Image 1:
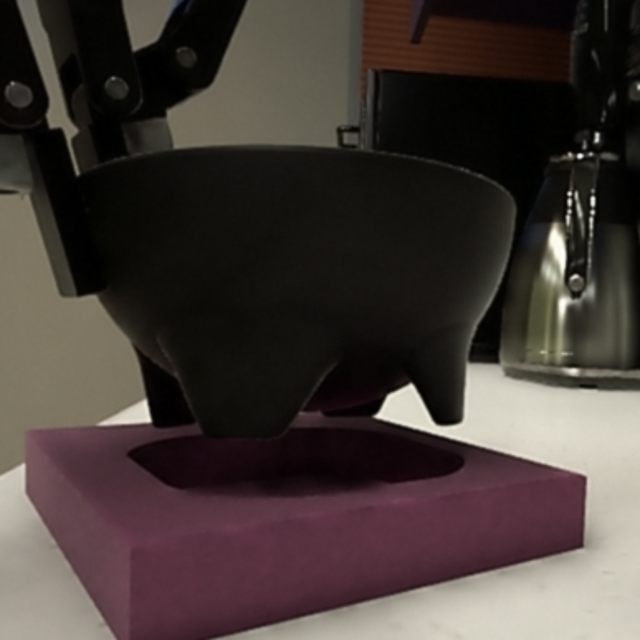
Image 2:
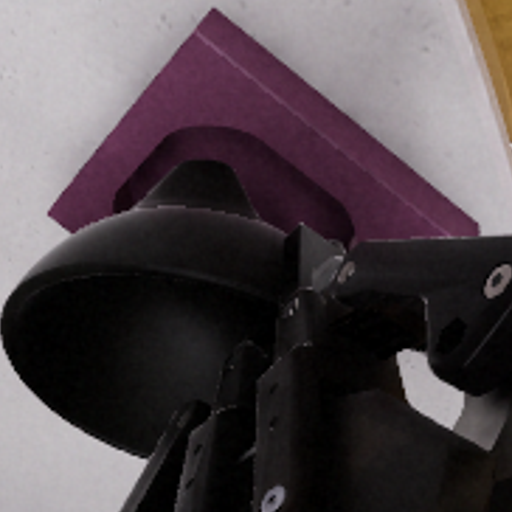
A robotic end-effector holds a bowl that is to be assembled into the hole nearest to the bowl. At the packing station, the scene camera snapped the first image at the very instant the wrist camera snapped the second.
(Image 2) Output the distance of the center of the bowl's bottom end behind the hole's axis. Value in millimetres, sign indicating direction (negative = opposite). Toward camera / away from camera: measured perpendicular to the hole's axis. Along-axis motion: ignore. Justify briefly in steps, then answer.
Image 2: leading end at [222, 252], hole at [229, 232]
Image 1: leading end at [307, 425], hole at [299, 454]
Let g be the gap along the axis, d the offset away from image 2's camera, and s the offset to the right in image 2
s ≈ 0.5 mm
In image 2 it looks 7.8 mm out along the axis: 0.7 g + 0.72 d = 7.8
In image 1 it looks 8.2 mm out along the axis: 0.98 g + 0.15 d + 0.14 s = 8.2
Solving: g = 7.8 mm, d = 3.3 mm
So: 3.3

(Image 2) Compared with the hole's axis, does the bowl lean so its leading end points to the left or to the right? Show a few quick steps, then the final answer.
Leading end at [222, 252]
50 mm back along its center line: [192, 363]
If it were straight, that would be at [179, 354]
The difference has a component of 15.4 px to the right
At about 3.17 px/mm, that's 15.4 / 3.17 = 4.9 mm
Its back end leans asin(4.9 / 50) = 6° that way, so its leading end points to the left
So: Left

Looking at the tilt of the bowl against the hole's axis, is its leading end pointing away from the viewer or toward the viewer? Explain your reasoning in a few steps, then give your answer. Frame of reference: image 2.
Leading end at [222, 252]
50 mm back along its center line: [192, 363]
If it were straight, that would be at [179, 354]
The difference has a component of 3.9 px away from the viewer
At about 1.74 px/mm, that's 3.9 / 1.74 = 2.2 mm
Its back end leans asin(2.2 / 50) = 3° that way, so its leading end points toward the viewer
So: Toward
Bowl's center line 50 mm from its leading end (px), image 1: [305, 253]
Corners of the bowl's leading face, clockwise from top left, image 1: [141, 427], [359, 415], [487, 424], [221, 443]
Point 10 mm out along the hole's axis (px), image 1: [300, 419]
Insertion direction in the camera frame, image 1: [-0.04, 1.00, 0.07]
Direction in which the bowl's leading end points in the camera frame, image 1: [0.02, 1.00, -0.02]
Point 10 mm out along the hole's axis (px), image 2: [222, 249]
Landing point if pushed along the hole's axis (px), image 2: [228, 238]
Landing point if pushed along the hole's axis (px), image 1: [306, 452]
